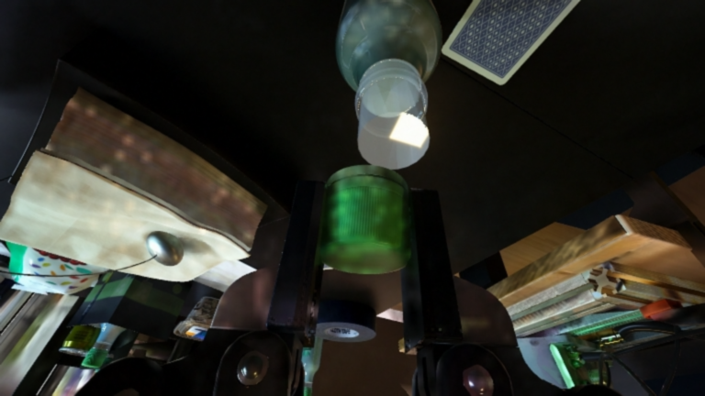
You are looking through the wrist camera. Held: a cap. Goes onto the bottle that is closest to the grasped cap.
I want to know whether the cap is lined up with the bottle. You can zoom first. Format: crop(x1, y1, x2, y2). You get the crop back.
crop(260, 100, 480, 320)
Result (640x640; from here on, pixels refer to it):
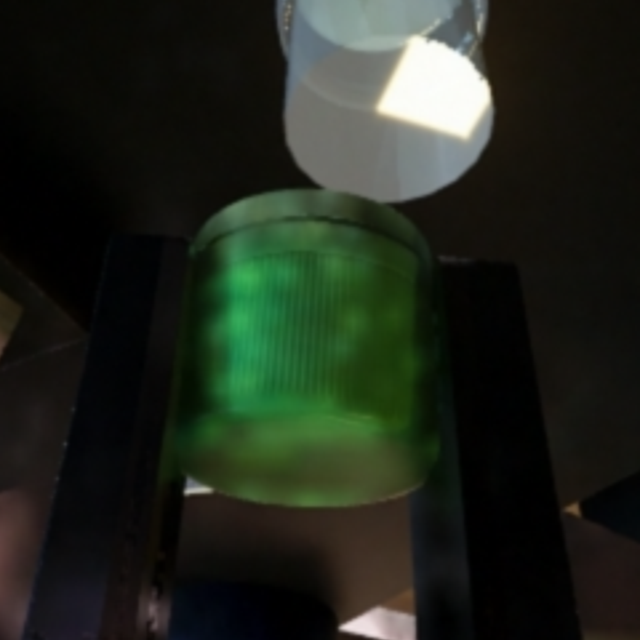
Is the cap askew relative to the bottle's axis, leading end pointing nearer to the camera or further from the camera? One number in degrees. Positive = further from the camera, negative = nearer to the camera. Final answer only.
-8
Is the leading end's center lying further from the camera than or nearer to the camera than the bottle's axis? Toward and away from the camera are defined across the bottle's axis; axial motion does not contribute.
further
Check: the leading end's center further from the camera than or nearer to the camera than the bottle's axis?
further
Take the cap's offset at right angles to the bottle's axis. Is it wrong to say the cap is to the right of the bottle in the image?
Yes
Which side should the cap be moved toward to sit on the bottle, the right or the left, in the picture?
right
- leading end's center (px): (310, 263)
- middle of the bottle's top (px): (387, 127)
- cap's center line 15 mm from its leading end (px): (305, 392)
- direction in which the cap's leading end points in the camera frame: [0.06, -0.84, 0.54]
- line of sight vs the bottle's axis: 38°
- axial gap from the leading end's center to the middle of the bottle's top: 8 mm
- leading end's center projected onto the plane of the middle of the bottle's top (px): (312, 209)
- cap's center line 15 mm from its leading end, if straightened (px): (306, 380)
